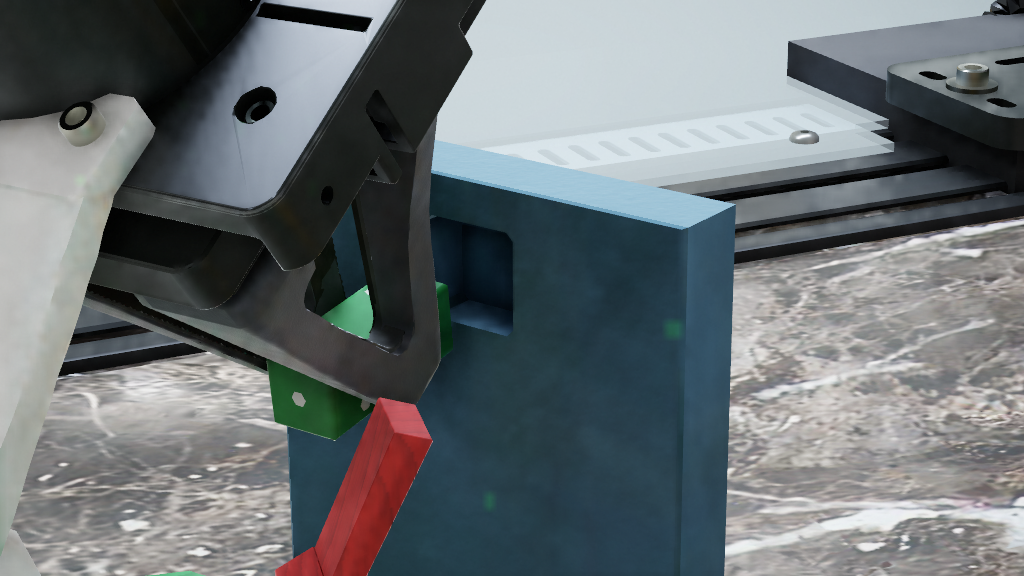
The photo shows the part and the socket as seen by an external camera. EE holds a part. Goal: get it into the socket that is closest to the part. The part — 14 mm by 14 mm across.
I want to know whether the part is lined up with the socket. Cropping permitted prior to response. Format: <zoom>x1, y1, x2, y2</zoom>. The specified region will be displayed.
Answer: <zoom>240, 90, 600, 450</zoom>
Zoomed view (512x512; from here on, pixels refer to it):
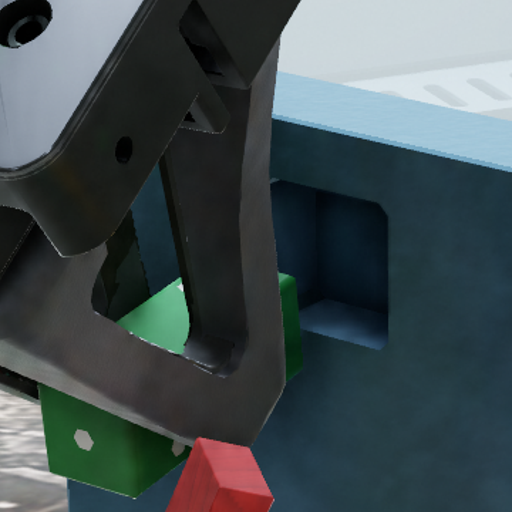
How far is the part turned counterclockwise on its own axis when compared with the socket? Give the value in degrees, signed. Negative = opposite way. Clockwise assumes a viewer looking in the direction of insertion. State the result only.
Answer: -1
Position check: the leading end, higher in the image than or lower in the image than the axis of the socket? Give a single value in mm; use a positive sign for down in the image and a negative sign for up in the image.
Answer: 1.9
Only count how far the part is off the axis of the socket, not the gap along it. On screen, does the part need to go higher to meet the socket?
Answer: Yes
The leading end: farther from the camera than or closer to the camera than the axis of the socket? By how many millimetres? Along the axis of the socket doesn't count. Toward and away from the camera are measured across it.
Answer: farther, 11.4 mm
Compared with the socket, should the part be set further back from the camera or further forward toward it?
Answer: Further forward
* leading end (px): (258, 311)
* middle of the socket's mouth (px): (326, 263)
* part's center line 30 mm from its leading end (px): (114, 417)
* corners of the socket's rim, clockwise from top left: (264, 175), (387, 205), (388, 352), (267, 319)
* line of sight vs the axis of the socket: 42°
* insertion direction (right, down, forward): [0.60, -0.28, 0.75]
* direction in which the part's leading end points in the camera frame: [0.55, -0.42, 0.73]
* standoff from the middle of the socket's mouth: 2.7 mm
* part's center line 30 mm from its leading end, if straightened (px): (100, 384)
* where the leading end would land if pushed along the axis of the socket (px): (272, 305)
